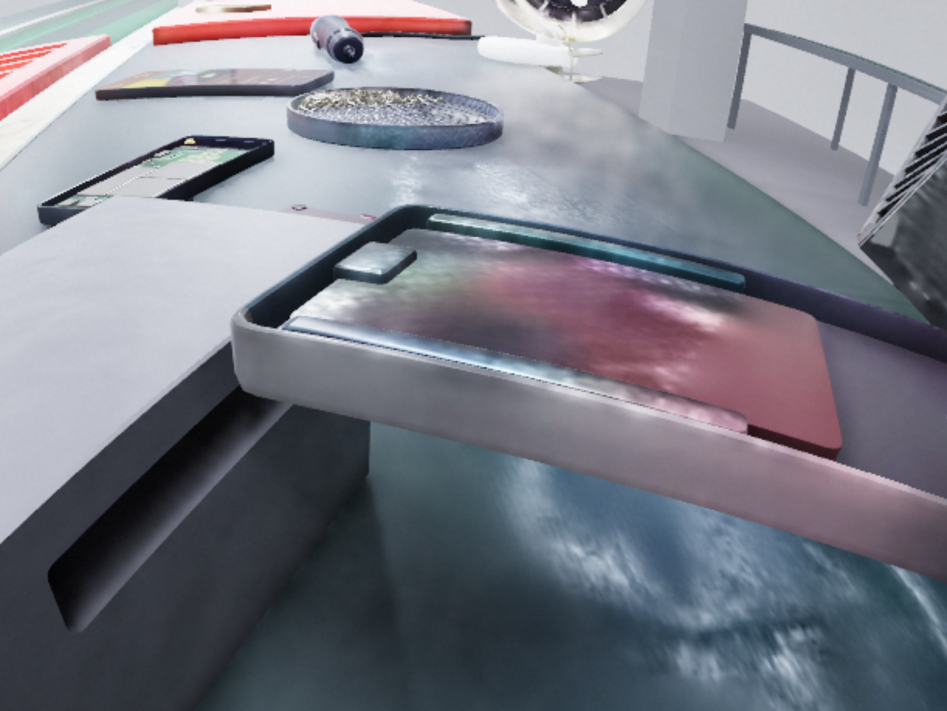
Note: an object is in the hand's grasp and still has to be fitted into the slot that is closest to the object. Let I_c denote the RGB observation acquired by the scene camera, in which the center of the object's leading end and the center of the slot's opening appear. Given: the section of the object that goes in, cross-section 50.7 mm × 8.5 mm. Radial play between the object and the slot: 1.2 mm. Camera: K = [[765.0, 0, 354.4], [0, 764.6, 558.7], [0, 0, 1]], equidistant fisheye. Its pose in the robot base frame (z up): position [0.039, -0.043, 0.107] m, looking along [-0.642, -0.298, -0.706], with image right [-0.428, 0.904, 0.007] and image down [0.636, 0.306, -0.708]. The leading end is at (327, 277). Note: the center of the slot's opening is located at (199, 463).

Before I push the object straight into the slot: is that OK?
Not yet. Twist the object 2 deg counterclockwise, as seen from its tail end. Shift the object 26.2 mm down in the image and 9.0 mm towards the camera. Then slide it straight in.
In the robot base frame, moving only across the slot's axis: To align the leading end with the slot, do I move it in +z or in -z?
-z
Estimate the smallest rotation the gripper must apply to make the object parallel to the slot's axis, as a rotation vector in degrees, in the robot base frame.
[-2, 0, 0]
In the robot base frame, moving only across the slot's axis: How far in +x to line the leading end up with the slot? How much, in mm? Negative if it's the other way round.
22.3
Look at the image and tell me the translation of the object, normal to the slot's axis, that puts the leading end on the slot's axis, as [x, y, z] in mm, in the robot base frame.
[22.3, 0.0, -16.4]
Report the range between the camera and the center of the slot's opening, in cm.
9.4 cm
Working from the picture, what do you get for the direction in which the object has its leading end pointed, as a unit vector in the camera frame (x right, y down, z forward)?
[-0.91, -0.28, 0.32]
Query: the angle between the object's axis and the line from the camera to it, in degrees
65 deg
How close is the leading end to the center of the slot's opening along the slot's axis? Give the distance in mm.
6.4 mm
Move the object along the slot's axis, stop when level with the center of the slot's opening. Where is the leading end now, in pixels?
(283, 269)
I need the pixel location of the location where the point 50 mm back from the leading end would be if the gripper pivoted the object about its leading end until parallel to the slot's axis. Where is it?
(727, 378)
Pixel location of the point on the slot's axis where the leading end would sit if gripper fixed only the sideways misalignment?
(243, 476)
